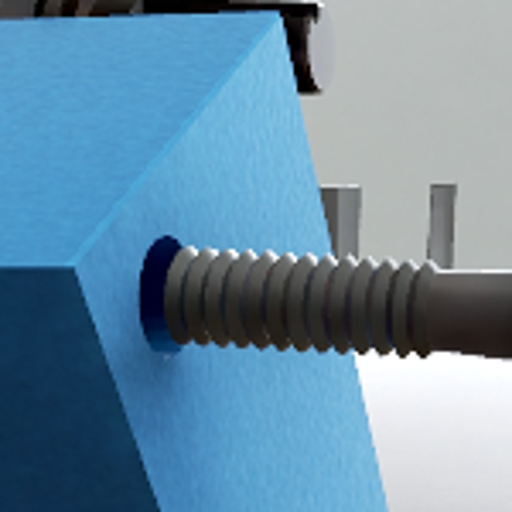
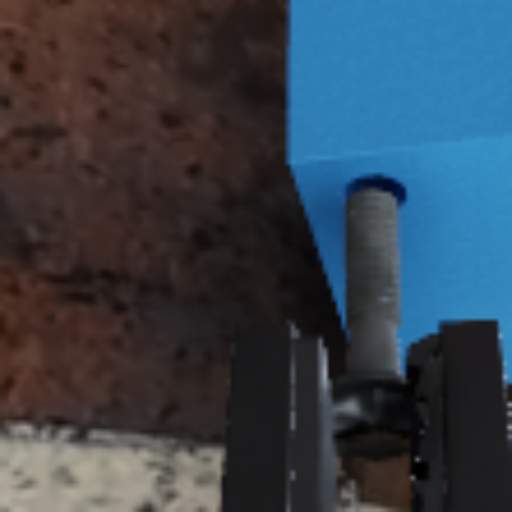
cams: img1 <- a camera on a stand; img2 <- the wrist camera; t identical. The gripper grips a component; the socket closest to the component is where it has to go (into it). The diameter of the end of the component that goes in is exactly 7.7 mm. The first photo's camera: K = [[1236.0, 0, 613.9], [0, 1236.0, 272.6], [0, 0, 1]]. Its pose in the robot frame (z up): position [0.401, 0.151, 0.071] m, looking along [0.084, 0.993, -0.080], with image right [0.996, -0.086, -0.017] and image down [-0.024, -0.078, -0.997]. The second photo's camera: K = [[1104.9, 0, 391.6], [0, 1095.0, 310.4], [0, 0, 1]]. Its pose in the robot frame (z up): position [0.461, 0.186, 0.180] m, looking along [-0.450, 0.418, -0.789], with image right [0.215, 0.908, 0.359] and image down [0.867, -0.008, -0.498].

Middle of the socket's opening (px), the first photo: x=167, y=297
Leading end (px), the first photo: x=186, y=295
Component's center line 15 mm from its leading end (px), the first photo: x=373, y=307
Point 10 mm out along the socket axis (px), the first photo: x=290, y=296
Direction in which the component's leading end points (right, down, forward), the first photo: [-0.99, -0.06, 0.09]
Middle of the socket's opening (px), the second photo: x=373, y=196
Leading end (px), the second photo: x=370, y=204
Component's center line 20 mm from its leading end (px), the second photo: x=372, y=328
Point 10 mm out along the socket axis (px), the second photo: x=376, y=252
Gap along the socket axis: 1.8 mm
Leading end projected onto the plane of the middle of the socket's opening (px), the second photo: x=370, y=194
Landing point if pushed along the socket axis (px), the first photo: x=164, y=296
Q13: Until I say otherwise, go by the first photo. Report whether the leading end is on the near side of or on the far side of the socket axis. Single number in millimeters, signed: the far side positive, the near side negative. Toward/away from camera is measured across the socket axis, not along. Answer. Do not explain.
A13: -0.6
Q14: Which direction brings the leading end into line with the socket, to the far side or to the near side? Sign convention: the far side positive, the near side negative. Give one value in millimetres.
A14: 0.6
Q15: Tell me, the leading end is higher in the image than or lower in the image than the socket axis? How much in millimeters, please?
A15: 0.1 mm higher
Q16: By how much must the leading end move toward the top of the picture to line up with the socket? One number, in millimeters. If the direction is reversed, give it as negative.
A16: -0.1
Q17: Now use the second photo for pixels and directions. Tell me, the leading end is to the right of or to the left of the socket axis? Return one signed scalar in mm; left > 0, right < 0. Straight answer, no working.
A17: 0.5
